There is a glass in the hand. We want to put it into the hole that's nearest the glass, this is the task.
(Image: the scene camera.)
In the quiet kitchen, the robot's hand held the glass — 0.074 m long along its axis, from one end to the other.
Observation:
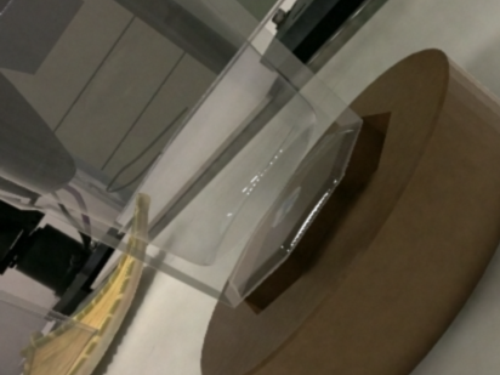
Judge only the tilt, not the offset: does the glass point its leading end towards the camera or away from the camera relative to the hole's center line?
Towards

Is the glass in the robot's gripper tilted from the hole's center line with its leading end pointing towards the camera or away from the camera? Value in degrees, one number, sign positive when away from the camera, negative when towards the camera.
-1.8

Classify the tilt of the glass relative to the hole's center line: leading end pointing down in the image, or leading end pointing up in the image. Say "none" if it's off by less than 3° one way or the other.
none
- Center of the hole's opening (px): [313, 208]
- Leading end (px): [291, 210]
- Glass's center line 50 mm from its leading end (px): [82, 64]
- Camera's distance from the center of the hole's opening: 15.6 cm
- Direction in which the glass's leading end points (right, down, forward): [0.77, 0.56, 0.30]
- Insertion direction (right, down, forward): [0.77, 0.55, 0.33]
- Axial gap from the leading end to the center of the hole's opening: 3 mm
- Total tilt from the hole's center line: 2.0°
